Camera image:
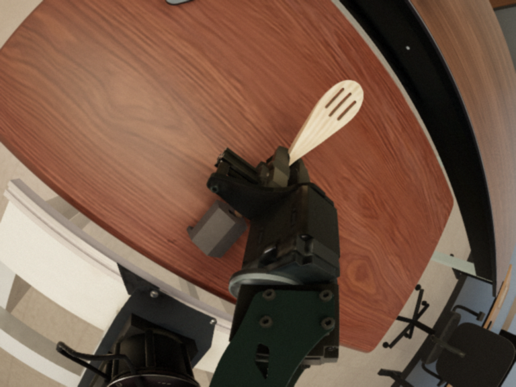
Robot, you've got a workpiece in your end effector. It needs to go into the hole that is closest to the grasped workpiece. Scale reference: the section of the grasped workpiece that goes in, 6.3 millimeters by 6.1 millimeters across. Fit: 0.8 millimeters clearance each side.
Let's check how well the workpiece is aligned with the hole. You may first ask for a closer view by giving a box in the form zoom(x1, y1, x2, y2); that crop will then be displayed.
zoom(190, 180, 290, 280)
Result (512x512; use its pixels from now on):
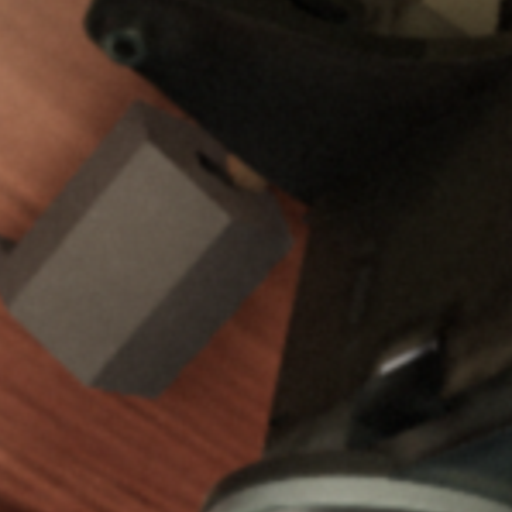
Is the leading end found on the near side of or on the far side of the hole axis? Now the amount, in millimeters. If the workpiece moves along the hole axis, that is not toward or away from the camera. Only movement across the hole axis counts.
Unclear from this view: somewhere between 0.0 mm and 10.0 mm to the far side. I'd look again from closer, or from another side.
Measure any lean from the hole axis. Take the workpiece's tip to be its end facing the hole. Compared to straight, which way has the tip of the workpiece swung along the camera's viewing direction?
Away from the camera
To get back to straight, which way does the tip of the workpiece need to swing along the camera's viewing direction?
Toward the camera
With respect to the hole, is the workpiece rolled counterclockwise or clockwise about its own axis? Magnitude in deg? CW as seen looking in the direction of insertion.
Unclear from this view: probably between 27° clockwise and 16° counterclockwise. A closer look or another angle would help.
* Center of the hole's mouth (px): [215, 170]
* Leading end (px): [242, 176]
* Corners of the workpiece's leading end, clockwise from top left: [226, 157], [255, 173], [258, 195], [228, 180]
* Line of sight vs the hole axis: 76°
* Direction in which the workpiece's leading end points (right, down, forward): [-0.63, 0.67, 0.40]
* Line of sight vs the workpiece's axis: 60°
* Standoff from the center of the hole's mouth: 1.1 mm
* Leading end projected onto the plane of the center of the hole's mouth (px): [238, 181]
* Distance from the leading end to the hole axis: 5.9 mm
